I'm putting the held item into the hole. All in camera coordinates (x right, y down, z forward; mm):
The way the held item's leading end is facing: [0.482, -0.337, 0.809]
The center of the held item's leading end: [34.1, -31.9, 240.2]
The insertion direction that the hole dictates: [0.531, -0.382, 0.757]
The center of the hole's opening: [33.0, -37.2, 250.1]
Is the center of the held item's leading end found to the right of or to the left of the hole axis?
right
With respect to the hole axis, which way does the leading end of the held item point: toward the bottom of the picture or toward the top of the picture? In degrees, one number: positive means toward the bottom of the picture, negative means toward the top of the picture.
4
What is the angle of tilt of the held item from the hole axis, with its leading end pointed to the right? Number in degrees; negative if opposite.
-3
